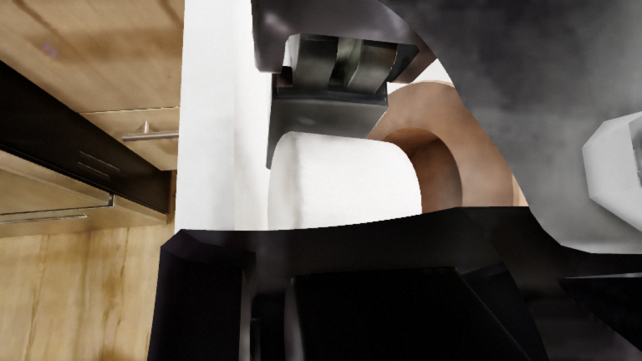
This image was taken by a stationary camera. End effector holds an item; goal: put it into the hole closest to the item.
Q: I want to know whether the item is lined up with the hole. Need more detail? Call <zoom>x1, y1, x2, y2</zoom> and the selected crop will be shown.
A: <zoom>200, 21, 540, 361</zoom>
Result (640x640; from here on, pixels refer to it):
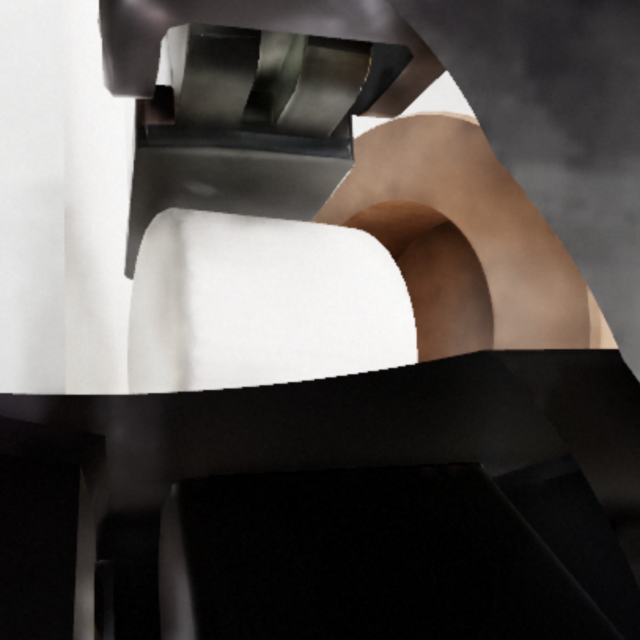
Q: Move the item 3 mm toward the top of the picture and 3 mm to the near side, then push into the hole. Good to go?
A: Not yet. Tilt the item's tail end 10 deg to the near side, pivoting on its leading end. Then make that move, and push it straight in.
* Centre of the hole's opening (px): [377, 330]
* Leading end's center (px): [338, 353]
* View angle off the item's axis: 61 deg
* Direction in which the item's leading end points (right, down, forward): [0.95, 0.05, 0.32]
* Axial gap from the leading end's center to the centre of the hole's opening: 3 mm
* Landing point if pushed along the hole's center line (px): [360, 353]
